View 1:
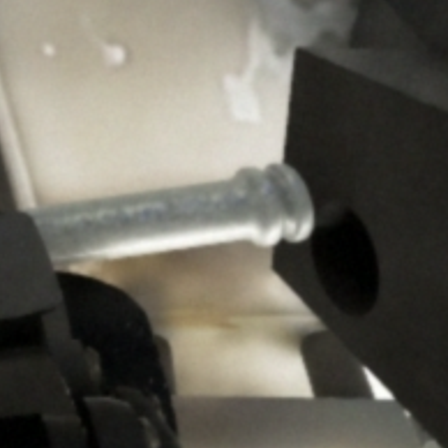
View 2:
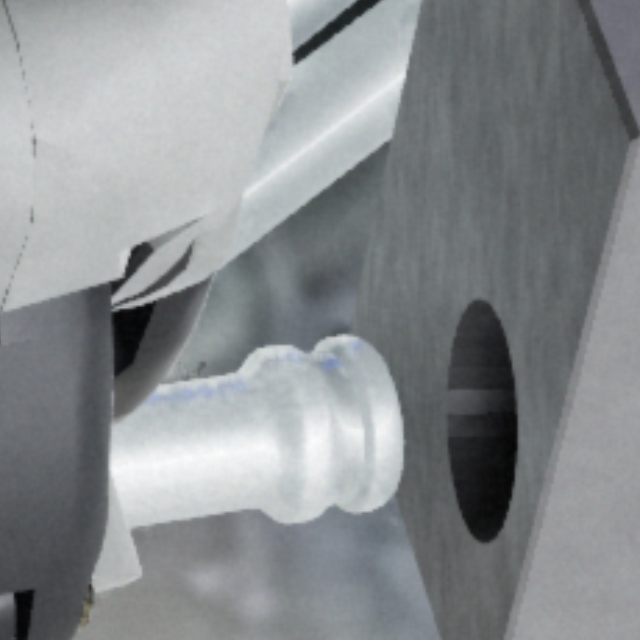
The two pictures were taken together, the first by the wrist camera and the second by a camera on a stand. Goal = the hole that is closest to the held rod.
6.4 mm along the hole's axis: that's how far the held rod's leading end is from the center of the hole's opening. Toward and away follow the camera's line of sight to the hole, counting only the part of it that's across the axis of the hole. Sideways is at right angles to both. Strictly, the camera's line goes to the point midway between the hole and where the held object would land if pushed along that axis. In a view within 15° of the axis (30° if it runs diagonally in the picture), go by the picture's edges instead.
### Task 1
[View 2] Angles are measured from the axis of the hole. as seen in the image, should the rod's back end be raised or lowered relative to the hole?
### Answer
it should be raised.

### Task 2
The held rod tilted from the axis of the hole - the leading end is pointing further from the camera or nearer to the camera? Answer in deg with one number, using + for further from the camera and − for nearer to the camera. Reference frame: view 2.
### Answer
6

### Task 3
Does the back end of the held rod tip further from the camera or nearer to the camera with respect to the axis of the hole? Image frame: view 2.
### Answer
Nearer

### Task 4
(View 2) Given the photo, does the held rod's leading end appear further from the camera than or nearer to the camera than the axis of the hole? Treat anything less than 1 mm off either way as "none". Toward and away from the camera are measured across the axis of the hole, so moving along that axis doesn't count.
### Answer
Further

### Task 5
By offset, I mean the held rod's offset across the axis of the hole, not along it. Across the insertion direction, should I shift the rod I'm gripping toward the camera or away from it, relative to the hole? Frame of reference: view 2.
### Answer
I should shift it toward the camera.

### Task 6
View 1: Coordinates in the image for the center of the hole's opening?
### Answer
(342, 257)

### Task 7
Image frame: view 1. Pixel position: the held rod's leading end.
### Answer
(294, 200)

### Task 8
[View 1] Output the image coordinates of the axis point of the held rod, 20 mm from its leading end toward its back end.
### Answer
(196, 214)

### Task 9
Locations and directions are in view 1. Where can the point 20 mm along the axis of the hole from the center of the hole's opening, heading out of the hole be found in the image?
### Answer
(242, 257)

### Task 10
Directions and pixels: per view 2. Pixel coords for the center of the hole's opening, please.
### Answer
(481, 421)

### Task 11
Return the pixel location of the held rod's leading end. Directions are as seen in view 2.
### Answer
(371, 420)

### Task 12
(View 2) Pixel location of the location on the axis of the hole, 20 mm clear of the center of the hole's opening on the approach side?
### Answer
(245, 427)

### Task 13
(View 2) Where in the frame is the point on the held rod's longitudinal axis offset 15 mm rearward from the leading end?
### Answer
(204, 446)

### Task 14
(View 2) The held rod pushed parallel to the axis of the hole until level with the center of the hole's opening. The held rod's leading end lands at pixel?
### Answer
(444, 418)

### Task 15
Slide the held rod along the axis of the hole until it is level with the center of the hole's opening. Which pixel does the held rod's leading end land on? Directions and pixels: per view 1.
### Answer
(324, 200)
